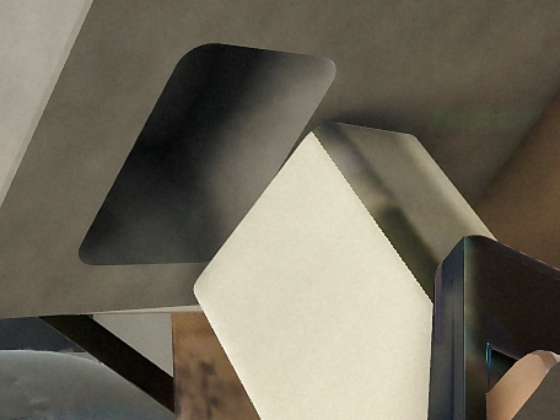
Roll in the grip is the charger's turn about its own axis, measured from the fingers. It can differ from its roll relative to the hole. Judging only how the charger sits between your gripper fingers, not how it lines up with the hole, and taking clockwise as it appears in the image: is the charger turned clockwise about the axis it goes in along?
Yes

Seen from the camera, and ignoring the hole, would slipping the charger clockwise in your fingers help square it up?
No

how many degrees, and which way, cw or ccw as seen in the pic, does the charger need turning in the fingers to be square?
9° ccw

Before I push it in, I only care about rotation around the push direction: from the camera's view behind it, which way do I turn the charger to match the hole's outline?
Counterclockwise

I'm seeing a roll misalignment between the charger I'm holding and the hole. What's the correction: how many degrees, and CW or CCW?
6° CCW

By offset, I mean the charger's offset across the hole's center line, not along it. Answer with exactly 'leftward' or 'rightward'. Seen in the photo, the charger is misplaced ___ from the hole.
rightward

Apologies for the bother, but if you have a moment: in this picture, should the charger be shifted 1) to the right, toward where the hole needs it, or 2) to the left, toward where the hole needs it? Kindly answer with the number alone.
2

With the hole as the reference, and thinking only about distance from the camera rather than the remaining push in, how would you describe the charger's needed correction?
Closer to the camera

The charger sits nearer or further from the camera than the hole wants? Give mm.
Further, 22 mm.
